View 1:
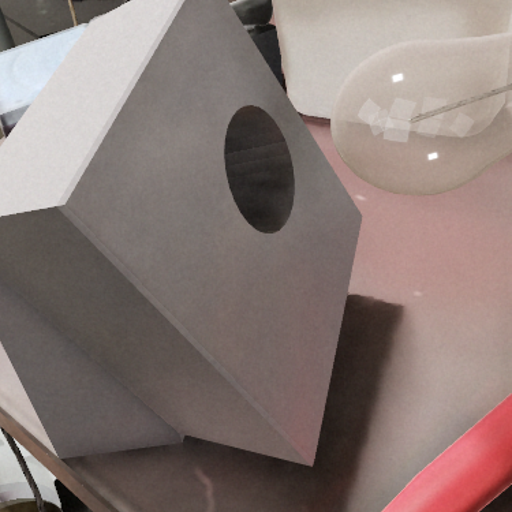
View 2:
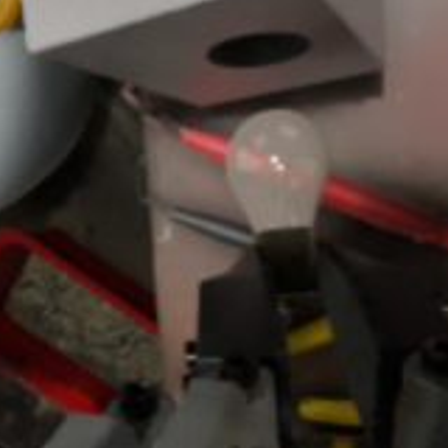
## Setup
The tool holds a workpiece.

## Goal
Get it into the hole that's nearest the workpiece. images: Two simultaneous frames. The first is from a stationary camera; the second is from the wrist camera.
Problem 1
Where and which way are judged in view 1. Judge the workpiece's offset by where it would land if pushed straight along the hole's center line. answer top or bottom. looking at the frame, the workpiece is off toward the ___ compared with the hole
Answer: top

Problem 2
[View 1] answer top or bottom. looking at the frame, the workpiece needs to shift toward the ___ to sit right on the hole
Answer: bottom

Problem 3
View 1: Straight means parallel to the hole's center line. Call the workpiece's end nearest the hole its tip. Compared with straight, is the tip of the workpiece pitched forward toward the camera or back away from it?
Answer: The tip is pitched back away from the camera.

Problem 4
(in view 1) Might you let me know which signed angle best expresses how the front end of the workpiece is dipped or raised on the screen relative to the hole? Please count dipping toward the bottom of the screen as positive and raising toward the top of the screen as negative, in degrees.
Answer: +8°

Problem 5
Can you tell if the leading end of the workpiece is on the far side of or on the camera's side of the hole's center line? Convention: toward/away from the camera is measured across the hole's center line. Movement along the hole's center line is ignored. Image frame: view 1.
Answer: Far side

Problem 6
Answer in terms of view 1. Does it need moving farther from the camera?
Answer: No.
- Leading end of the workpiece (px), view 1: (340, 143)
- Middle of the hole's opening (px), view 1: (262, 168)
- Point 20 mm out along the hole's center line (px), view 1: (368, 149)
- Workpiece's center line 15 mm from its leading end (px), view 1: (432, 113)
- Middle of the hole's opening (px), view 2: (258, 51)
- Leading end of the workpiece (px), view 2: (272, 112)
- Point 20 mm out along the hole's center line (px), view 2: (264, 135)
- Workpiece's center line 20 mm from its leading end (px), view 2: (280, 193)
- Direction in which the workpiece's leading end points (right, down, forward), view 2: [-0.09, -1.00, 0.03]
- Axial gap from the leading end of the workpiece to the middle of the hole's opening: 15 mm
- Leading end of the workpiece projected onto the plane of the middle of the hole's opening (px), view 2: (268, 48)
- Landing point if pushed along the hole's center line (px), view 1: (264, 158)
